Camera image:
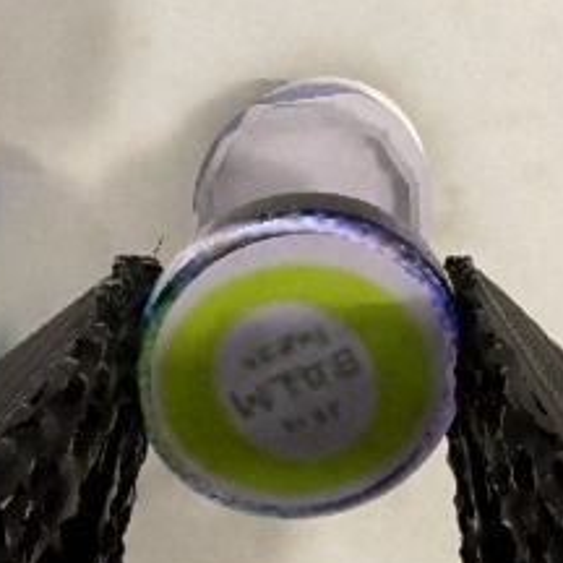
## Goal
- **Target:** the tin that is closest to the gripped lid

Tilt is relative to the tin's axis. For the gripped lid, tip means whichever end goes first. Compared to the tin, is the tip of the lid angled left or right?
Left.
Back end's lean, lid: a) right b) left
a
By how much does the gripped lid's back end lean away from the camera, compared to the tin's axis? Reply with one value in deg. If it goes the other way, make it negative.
5
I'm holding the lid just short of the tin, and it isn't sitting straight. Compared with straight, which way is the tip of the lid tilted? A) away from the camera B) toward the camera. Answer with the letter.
B
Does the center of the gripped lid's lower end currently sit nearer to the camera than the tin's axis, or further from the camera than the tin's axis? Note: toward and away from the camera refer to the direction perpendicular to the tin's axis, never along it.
Further
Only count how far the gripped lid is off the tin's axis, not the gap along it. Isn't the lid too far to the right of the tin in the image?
Yes
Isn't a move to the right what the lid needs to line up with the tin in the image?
No
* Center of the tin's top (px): x=307, y=217
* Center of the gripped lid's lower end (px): x=300, y=343
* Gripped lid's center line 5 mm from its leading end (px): x=299, y=367
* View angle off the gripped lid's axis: 32 degrees
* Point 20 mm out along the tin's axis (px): x=289, y=263
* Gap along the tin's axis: 19 mm
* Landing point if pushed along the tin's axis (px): x=315, y=287
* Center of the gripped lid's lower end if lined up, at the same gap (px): x=290, y=259
